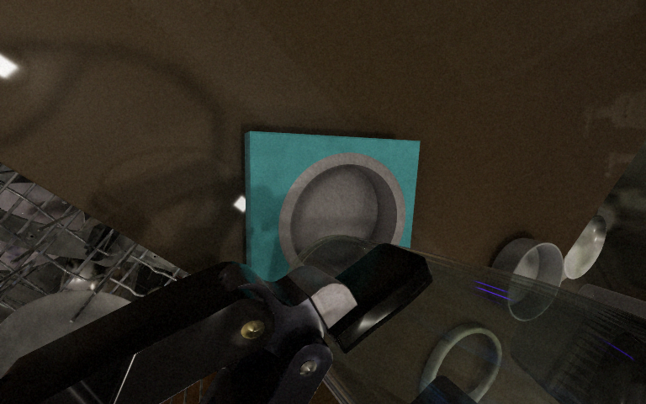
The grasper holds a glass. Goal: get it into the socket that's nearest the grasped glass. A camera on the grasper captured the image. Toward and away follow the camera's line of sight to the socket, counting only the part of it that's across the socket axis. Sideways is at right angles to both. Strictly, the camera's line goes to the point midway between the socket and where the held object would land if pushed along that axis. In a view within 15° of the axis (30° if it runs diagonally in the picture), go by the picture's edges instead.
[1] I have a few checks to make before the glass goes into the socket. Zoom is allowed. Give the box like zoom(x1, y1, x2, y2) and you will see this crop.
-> zoom(140, 34, 510, 404)
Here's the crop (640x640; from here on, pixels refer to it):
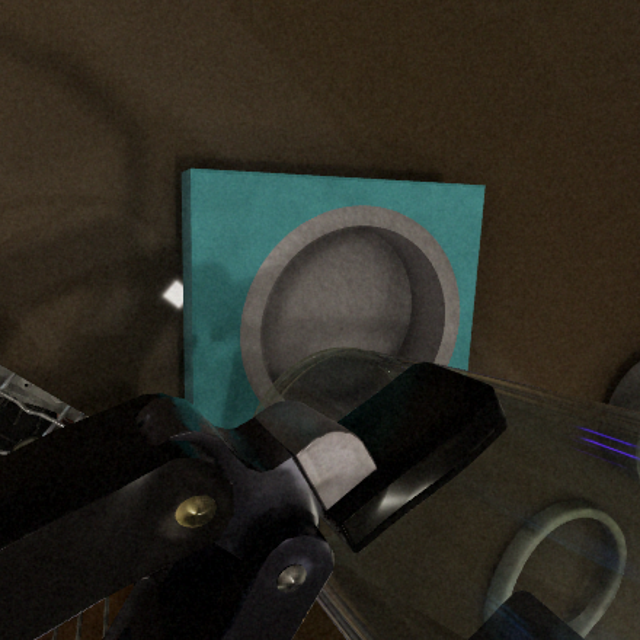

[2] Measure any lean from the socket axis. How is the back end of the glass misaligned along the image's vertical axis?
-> Tilted up

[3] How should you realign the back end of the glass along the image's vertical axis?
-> Tilt it down

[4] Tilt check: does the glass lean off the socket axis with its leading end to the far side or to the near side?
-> Near side
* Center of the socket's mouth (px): (359, 328)
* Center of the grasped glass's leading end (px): (333, 445)
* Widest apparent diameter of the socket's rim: 204 px
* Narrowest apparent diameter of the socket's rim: 177 px
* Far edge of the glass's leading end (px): (390, 489)
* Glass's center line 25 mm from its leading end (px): (382, 475)
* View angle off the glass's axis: 39°
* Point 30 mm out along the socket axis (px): (405, 353)
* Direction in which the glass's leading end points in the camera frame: [-0.52, -0.06, 0.85]
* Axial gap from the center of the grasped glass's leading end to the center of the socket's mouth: 15 mm
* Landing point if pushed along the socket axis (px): (316, 425)
